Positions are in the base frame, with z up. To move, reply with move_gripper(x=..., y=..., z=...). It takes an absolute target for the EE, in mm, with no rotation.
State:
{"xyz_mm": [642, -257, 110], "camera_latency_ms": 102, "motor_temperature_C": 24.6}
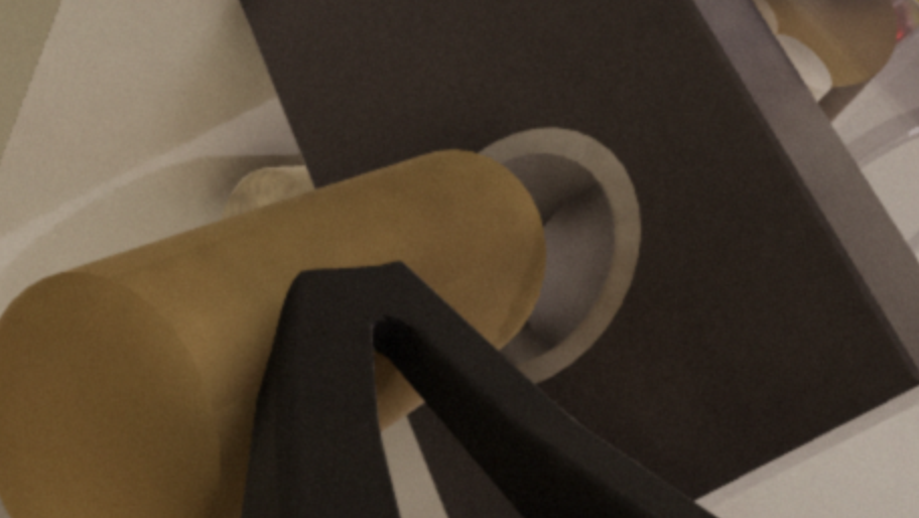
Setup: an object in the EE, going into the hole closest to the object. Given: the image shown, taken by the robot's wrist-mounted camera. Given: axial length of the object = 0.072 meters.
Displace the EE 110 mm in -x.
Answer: move_gripper(x=532, y=-257, z=110)
